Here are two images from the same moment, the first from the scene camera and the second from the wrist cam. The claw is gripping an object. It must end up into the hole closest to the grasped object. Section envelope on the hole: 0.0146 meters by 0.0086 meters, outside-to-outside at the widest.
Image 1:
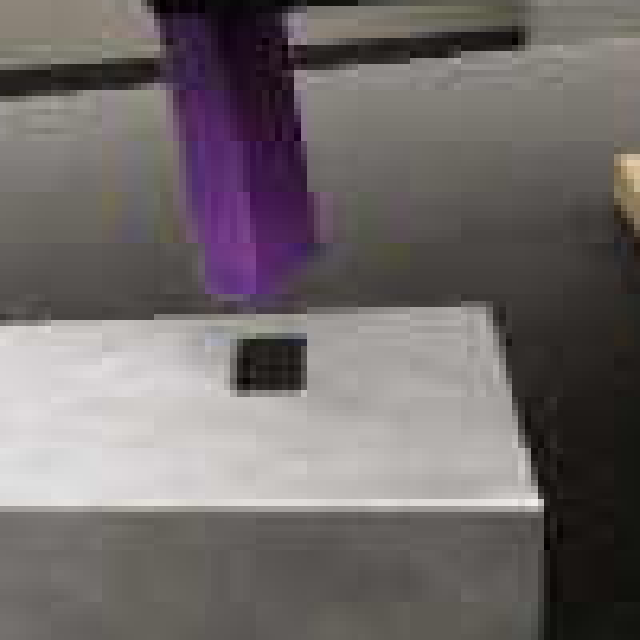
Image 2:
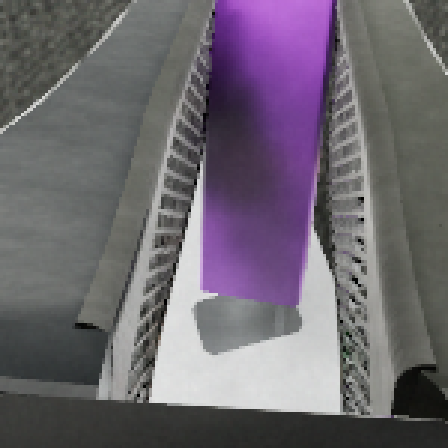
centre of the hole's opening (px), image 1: (268,363)
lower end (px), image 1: (264,280)
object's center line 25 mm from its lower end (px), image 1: (229,68)
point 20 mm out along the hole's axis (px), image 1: (255,206)
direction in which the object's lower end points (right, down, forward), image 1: [0.23, 0.90, 0.36]
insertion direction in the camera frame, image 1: [0.16, 0.90, 0.41]
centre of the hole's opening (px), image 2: (247,316)
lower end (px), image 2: (252,277)
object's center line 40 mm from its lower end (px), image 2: (268,71)
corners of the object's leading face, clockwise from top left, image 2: (208,245), (307,261), (299,312), (196,294)
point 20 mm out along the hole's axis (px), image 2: (253,239)
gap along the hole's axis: 10.8 mm
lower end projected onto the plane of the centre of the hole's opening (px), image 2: (249,317)
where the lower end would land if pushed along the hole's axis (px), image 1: (271,362)
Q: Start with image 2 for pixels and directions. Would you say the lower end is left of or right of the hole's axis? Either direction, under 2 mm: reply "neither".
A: neither
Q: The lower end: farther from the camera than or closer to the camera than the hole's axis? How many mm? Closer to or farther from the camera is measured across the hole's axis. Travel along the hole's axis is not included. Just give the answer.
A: closer, 0.2 mm
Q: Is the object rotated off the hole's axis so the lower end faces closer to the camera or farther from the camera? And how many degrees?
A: closer, 4.8°
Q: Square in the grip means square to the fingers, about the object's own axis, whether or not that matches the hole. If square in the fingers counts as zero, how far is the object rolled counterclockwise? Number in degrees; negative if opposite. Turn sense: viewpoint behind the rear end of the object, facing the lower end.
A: -6.1
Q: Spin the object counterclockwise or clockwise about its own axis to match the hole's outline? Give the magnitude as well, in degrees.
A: counterclockwise, 27.2°
